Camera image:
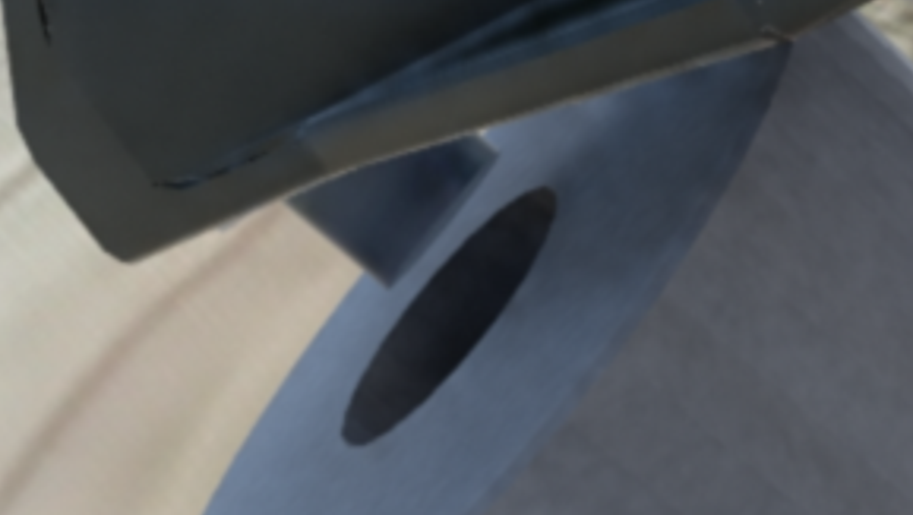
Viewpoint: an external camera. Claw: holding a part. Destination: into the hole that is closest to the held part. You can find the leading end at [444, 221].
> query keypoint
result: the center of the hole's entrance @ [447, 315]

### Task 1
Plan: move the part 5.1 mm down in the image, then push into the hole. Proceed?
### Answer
Not yet. Swing the part's rear end 15.6° closer to the camera, pivoting on its leading end. Then make that move, and push it straight in.
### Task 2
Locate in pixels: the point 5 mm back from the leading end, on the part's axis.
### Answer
[390, 176]
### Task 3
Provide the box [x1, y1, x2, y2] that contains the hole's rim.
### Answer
[340, 186, 556, 446]
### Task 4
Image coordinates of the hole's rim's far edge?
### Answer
[420, 290]
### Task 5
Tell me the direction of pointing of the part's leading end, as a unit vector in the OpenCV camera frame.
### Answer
[0.77, 0.64, 0.00]
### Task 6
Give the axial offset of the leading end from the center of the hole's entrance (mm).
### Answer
4.5 mm
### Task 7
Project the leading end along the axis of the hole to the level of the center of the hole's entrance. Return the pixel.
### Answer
[490, 259]
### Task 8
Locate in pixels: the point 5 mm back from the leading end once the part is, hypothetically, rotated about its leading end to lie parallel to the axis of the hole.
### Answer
[391, 177]
